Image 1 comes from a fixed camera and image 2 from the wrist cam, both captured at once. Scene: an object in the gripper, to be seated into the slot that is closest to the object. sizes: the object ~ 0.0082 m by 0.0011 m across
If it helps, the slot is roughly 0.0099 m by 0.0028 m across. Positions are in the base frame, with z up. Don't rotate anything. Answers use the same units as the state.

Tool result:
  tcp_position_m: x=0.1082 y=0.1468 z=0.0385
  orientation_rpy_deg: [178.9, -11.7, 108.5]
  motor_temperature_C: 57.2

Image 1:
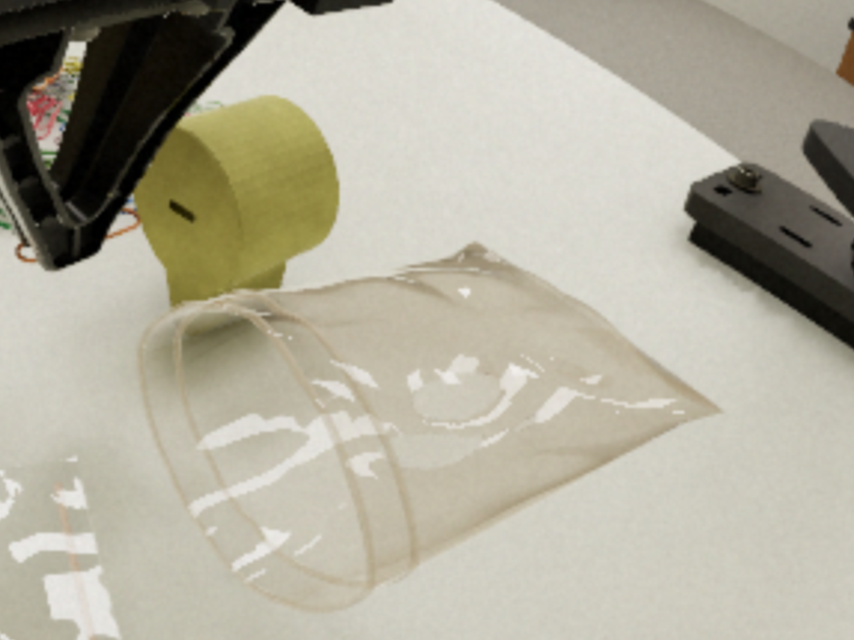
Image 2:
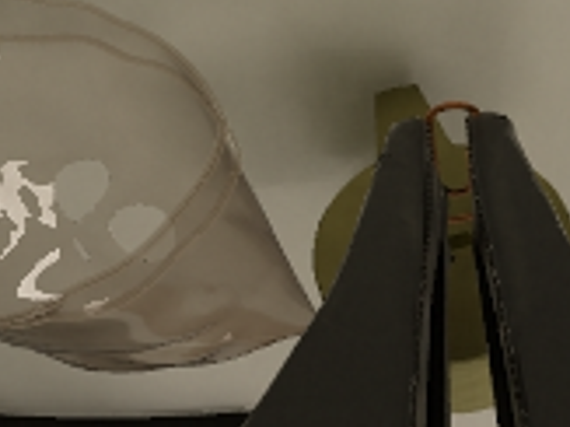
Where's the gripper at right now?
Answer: x=0.1082 y=0.1468 z=0.0385

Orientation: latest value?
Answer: [178.9, -11.7, 108.5]
